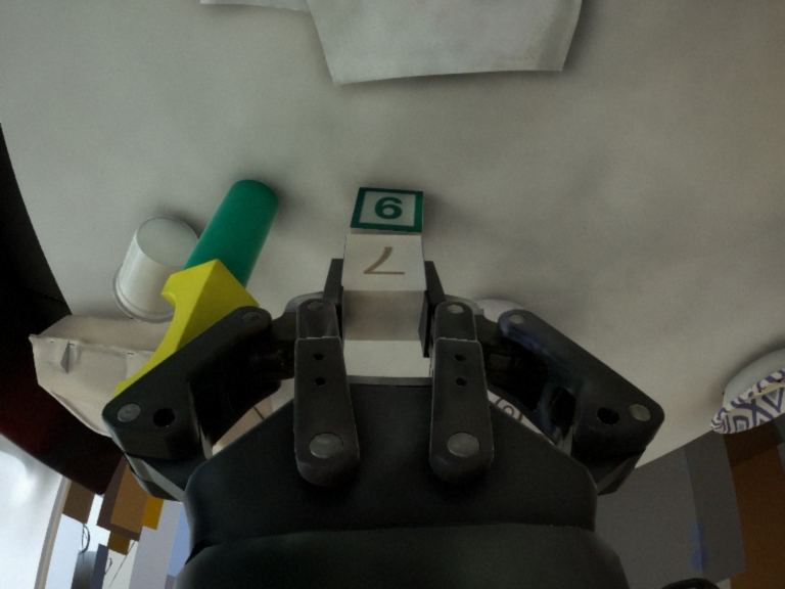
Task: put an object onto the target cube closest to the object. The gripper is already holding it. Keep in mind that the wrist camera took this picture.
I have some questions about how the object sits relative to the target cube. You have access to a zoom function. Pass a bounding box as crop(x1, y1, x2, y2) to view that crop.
crop(320, 160, 470, 310)
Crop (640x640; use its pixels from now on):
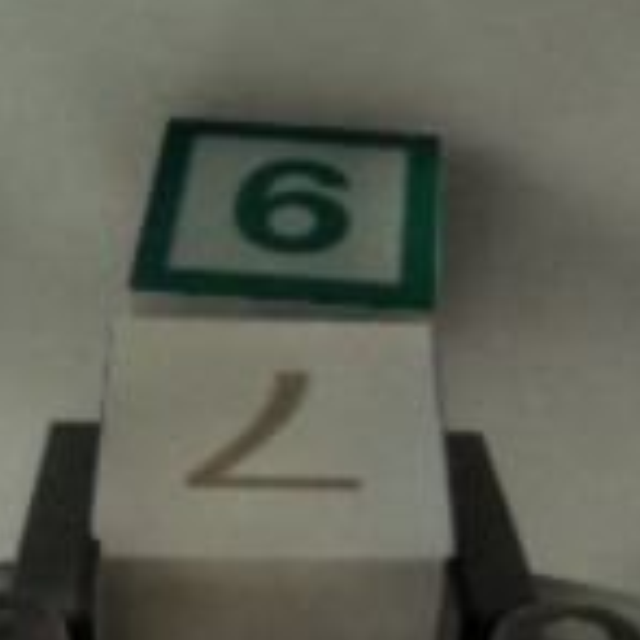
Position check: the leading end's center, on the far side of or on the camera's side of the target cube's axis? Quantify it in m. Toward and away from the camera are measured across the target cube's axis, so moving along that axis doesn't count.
Camera's side, 0.0024 m
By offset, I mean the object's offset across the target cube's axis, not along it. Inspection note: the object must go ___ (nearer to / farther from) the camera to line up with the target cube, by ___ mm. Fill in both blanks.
Farther from, 2.4 mm
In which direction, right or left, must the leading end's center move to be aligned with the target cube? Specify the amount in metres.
Right, 0.0004 m
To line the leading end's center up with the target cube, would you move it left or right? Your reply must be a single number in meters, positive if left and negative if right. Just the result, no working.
-0.0004
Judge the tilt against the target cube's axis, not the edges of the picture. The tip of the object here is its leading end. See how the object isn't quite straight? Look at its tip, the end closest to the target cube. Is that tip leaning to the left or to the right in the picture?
Left
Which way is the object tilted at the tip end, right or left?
Left
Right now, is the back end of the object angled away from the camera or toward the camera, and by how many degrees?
Toward the camera, 2 degrees
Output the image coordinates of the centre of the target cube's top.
[276, 412]
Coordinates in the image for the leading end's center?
[269, 435]
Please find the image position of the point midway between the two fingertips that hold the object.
[266, 517]
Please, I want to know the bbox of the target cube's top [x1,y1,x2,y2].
[122, 288, 437, 523]
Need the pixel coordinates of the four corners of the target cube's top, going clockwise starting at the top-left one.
[122, 288], [437, 310], [414, 523], [135, 502]
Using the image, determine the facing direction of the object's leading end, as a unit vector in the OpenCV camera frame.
[-0.02, -0.74, 0.67]
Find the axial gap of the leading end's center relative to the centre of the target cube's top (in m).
0.0057 m
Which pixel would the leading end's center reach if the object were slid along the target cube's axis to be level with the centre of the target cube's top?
[274, 395]
